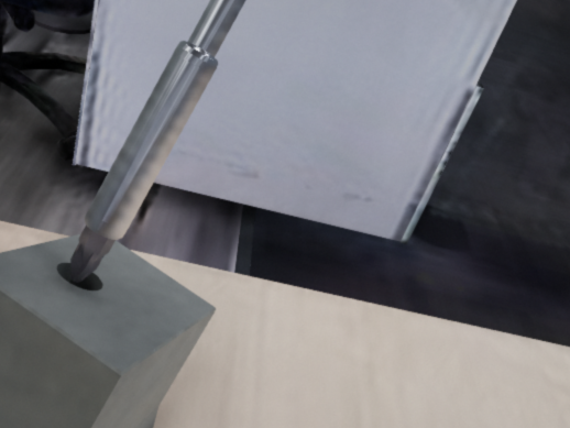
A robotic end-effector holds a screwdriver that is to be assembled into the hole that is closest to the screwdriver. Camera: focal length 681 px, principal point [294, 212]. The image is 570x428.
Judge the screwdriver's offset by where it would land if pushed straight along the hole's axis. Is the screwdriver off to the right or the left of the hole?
It's off to the left.
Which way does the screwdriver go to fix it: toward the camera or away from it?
Away from the camera, 6.0 mm.
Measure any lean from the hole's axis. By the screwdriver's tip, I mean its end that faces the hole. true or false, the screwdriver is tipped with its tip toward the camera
true
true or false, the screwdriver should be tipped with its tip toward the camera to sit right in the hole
false
